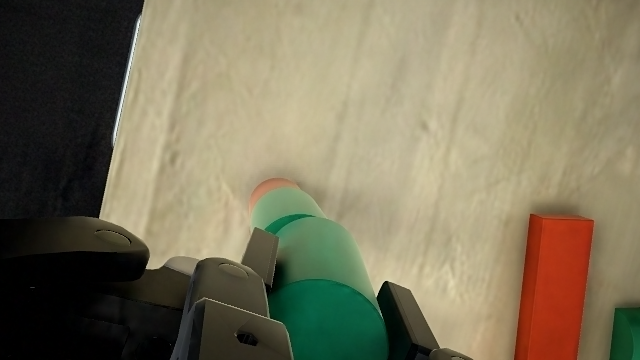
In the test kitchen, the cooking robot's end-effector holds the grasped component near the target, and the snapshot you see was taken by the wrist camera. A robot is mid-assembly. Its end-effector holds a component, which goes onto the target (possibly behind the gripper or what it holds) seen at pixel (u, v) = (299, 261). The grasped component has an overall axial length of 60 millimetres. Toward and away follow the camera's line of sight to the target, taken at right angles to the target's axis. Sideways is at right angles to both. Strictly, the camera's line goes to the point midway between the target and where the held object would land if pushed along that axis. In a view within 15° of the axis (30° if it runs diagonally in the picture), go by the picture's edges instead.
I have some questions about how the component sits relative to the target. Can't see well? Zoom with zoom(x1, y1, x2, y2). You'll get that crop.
zoom(170, 120, 410, 360)
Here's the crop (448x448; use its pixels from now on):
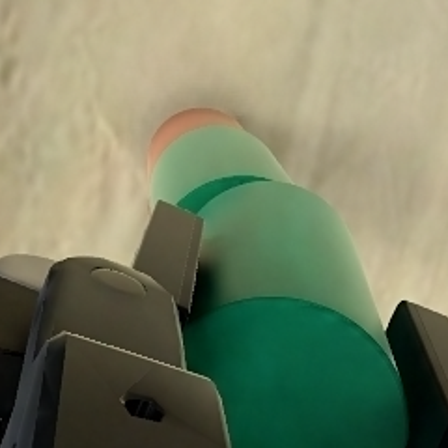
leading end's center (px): (267,268)
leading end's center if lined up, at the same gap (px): (242,267)

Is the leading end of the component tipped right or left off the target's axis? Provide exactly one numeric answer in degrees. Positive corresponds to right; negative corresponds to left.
6
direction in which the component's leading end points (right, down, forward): [-0.02, -0.14, 0.99]
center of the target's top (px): (241,264)
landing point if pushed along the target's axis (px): (266,265)

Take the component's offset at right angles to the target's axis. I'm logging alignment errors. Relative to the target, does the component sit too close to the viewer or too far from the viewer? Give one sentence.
It sits too far from the viewer.

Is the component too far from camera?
Yes
